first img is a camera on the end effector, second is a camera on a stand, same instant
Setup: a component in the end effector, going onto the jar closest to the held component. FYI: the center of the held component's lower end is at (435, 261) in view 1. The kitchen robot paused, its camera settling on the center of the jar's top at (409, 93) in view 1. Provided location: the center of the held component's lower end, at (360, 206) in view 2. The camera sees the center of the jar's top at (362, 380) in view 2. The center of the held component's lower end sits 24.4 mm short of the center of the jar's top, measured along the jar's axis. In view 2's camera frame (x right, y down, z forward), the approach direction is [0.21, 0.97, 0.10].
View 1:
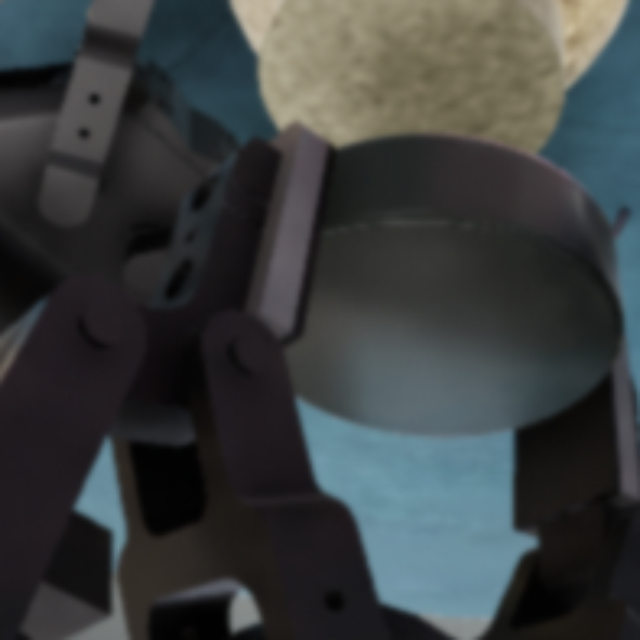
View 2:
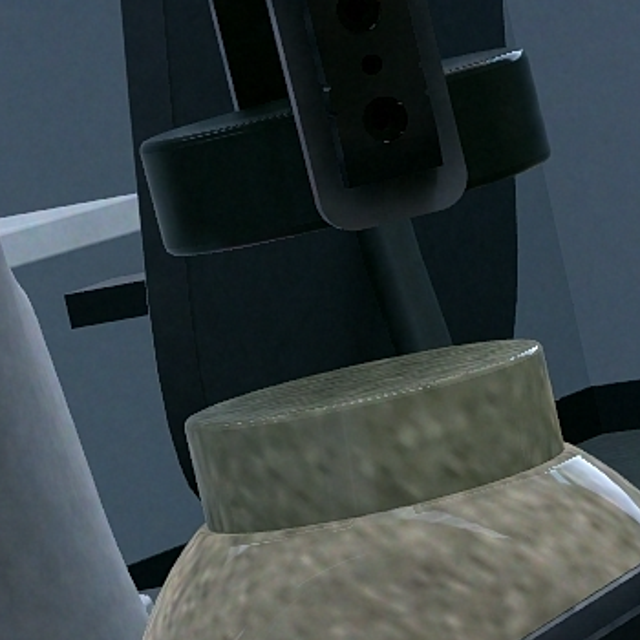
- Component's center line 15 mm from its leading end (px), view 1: (431, 332)
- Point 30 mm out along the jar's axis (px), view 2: (318, 184)
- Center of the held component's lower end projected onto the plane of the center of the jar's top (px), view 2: (395, 362)
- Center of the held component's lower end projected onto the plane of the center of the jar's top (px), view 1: (444, 159)
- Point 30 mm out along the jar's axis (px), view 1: (391, 221)
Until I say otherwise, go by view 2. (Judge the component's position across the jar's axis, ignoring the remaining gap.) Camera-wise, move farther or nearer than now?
Nearer
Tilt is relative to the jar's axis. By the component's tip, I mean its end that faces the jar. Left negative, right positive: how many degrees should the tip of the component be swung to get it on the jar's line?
-2°
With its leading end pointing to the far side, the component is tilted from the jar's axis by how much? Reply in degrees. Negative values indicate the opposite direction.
0
